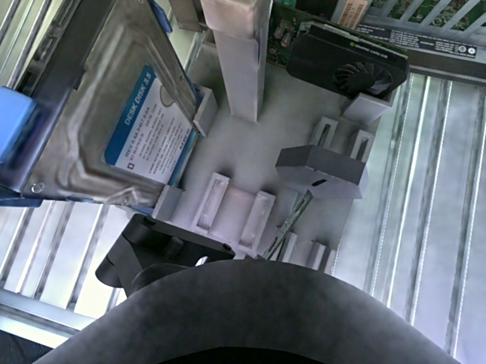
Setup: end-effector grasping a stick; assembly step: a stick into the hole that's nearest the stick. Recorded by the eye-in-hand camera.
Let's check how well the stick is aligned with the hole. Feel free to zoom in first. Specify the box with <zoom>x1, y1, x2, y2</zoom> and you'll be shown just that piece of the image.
<zoom>180, 140, 340, 300</zoom>
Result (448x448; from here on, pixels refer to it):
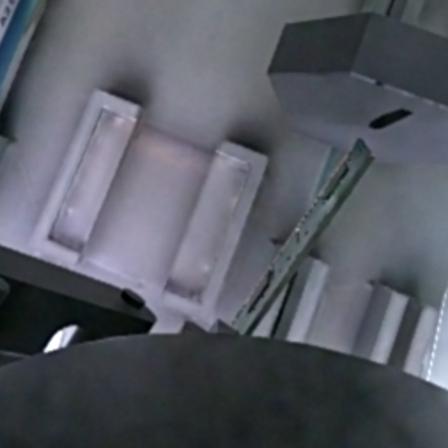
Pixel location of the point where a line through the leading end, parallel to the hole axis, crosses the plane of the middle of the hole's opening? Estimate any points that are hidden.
(376, 116)
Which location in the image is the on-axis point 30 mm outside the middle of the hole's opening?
(346, 233)
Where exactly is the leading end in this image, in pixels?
(366, 145)
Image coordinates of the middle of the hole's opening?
(386, 119)
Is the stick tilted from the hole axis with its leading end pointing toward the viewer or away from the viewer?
Toward
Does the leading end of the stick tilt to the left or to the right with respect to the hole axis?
Right
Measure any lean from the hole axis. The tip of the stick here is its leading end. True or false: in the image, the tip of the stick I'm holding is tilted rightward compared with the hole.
True
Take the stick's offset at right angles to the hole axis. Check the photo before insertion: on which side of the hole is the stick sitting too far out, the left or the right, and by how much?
The left, 2.5 mm
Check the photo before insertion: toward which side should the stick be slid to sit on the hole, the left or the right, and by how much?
The right, 2.5 mm
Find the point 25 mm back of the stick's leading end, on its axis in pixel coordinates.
(310, 226)
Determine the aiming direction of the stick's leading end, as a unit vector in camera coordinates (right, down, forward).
[0.52, -0.84, -0.19]
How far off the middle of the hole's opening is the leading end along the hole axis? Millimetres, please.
8.0 mm
